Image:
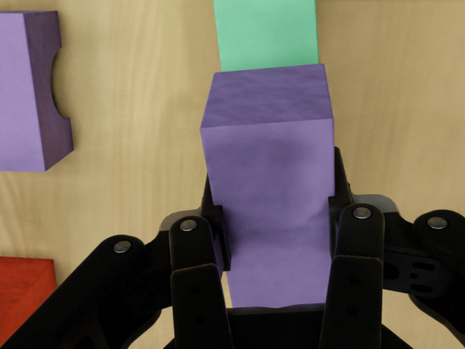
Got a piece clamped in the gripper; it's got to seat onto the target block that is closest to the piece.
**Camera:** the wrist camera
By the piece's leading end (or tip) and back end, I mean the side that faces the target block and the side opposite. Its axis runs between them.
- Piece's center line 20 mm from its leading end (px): (276, 194)
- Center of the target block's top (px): (277, 152)
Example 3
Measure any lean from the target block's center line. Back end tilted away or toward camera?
away
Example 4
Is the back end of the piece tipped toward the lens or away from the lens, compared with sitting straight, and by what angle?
Away from the lens, 15°
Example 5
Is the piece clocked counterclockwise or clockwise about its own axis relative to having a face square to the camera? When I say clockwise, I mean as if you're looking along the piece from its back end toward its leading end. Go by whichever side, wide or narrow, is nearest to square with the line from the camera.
Counterclockwise
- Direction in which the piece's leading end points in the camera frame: [0.07, -0.58, 0.81]
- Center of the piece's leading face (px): (276, 162)
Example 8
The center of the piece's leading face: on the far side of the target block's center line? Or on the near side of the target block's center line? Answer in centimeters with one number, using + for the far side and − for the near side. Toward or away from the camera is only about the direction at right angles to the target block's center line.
0.01
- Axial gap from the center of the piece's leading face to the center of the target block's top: 1.26 cm
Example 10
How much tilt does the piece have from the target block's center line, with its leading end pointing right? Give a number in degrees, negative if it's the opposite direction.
-2
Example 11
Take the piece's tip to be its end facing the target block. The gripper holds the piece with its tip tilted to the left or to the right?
The tip is tilted to the left.
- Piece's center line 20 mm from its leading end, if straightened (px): (275, 180)
